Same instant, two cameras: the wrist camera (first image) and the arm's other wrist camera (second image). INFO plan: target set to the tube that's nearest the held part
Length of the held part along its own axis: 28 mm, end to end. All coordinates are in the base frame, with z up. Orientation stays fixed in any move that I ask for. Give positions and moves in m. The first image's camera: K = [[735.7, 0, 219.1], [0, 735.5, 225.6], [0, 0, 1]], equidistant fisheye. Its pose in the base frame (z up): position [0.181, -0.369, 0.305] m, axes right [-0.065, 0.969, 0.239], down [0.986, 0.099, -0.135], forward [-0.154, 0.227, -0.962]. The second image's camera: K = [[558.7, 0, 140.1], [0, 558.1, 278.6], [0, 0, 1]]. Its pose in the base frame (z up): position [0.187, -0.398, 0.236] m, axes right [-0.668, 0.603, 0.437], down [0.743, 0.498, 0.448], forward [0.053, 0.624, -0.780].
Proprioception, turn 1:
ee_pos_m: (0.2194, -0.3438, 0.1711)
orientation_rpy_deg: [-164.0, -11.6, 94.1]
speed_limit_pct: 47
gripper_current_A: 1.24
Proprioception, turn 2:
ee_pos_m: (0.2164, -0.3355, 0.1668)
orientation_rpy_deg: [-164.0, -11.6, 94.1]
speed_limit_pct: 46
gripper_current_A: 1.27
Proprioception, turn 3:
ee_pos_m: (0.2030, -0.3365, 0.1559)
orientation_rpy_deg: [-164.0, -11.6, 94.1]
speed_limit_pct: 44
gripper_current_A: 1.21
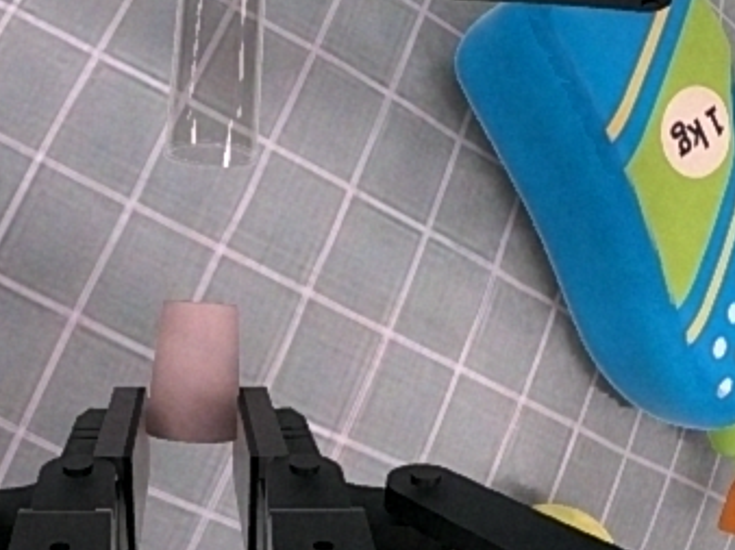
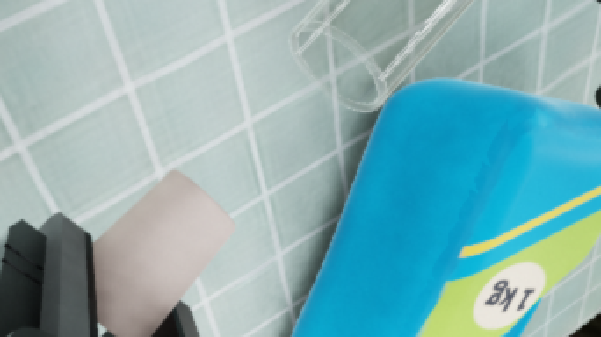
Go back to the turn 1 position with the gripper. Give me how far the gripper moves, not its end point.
(0.0164, -0.0073, 0.0152)
